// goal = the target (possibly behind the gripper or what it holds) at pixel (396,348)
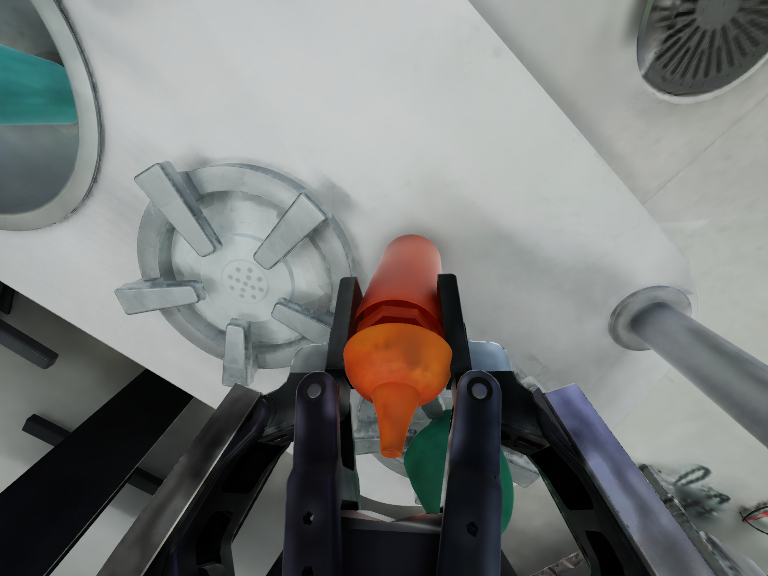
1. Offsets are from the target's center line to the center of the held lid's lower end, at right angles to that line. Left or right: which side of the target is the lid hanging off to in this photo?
right
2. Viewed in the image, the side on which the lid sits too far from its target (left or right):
Right
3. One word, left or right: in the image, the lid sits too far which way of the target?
right
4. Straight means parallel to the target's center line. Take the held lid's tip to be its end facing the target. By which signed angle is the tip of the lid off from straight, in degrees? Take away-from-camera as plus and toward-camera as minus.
-15.7°
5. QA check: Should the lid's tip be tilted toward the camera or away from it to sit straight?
The tip should be tilted 15.7° away from the camera.
